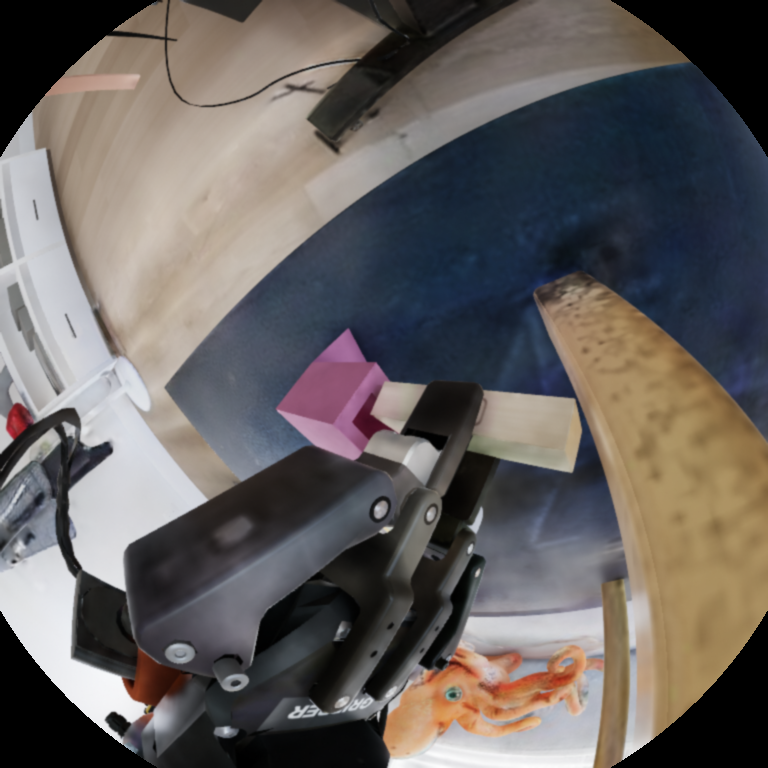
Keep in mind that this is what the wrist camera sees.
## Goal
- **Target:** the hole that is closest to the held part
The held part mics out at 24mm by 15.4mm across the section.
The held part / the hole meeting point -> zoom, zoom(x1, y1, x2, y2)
zoom(280, 250, 610, 580)
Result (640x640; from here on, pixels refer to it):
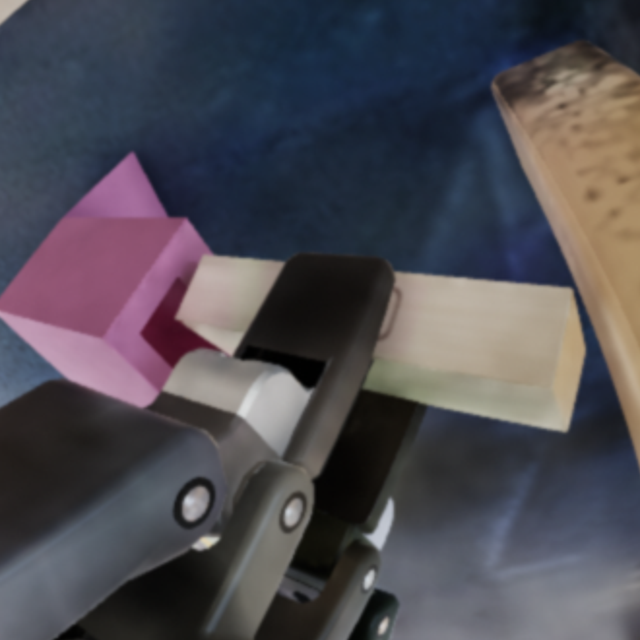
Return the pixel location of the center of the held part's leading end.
(221, 310)
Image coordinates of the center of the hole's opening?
(188, 337)
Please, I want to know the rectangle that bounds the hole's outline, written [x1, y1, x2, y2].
[139, 275, 230, 395]
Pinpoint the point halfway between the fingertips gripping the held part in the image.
(371, 315)
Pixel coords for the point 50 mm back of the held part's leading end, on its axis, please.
(429, 345)
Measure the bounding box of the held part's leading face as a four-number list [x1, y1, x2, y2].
[173, 253, 263, 361]
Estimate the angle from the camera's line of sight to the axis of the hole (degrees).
46°
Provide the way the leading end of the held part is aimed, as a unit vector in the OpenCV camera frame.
[-0.69, -0.07, 0.72]
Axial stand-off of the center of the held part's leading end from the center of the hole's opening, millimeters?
6 mm
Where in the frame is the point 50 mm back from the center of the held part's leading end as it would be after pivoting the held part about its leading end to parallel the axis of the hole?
(433, 339)
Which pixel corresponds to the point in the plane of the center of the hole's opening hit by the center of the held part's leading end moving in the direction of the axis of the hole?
(202, 307)
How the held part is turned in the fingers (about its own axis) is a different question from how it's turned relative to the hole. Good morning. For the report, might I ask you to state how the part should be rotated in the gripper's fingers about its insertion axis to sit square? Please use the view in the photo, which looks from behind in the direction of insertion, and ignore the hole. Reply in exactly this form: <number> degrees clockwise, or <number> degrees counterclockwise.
12 degrees clockwise
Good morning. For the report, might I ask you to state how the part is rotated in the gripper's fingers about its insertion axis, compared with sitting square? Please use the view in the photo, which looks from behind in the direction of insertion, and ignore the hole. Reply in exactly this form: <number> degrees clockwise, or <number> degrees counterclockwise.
12 degrees counterclockwise
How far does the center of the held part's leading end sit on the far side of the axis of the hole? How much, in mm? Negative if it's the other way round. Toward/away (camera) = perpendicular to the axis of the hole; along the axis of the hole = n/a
3
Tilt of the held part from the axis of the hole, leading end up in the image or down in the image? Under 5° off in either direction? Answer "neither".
neither
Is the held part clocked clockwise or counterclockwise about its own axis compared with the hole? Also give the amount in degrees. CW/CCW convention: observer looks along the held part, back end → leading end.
counterclockwise, 12°
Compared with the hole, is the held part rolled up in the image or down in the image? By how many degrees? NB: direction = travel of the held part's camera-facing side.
down, 12°
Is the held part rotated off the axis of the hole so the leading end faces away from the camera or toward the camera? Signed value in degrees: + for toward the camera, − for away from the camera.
-1
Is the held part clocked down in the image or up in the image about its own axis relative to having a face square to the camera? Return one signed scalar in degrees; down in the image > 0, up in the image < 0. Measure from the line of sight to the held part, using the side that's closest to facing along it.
-19
